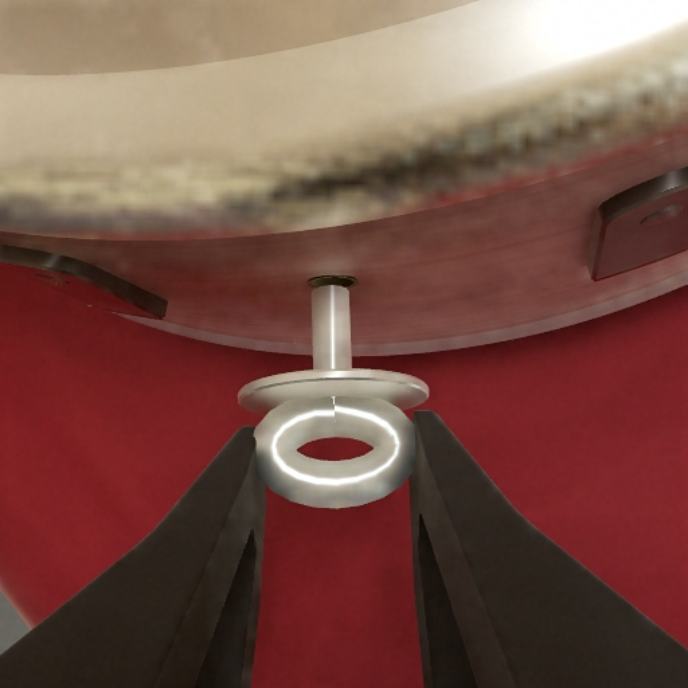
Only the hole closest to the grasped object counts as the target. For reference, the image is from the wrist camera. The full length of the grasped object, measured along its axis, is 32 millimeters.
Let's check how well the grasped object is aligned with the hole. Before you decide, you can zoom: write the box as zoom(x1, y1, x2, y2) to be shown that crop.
zoom(210, 180, 550, 520)
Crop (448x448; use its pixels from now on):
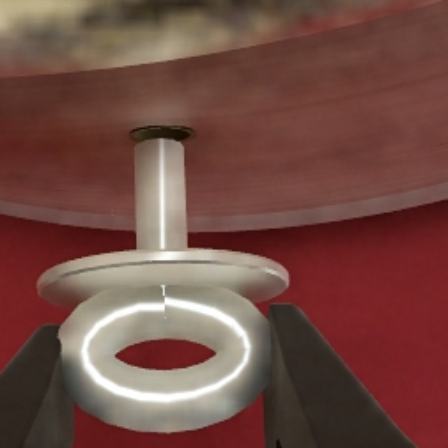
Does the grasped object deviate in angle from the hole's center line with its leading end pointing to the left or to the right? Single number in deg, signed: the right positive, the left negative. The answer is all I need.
-1
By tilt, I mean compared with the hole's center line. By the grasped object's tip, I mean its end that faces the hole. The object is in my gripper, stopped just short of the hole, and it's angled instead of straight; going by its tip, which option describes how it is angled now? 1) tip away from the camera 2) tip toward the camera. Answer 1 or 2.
1
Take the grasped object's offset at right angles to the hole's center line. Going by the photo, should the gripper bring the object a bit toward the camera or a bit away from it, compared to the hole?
A bit away from the camera, 3.7 mm.
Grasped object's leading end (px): (158, 147)
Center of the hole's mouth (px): (162, 136)
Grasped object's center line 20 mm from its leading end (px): (164, 322)
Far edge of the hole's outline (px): (162, 143)
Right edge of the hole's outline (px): (189, 136)
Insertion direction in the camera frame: [-0.02, -0.98, 0.17]
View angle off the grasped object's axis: 70°
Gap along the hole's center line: 2.2 mm
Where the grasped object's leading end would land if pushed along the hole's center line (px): (158, 128)
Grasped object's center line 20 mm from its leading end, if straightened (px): (162, 325)
